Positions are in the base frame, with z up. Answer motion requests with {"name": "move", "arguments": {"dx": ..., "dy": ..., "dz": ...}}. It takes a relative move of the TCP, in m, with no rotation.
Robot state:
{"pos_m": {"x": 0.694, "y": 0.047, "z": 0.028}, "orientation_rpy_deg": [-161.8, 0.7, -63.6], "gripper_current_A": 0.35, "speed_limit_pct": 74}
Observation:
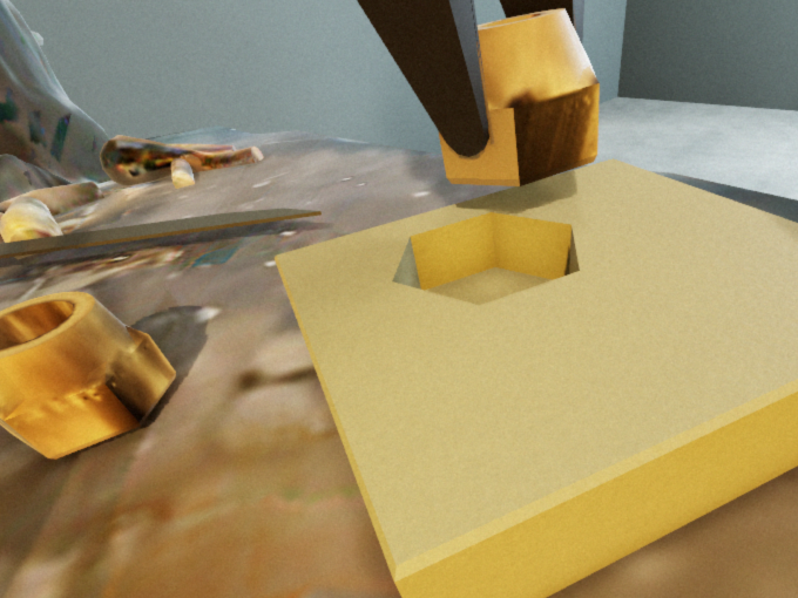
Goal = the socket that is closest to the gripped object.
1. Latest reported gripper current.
0.35 A
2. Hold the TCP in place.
{"name": "move", "arguments": {"dx": 0.000, "dy": 0.000, "dz": 0.000}}
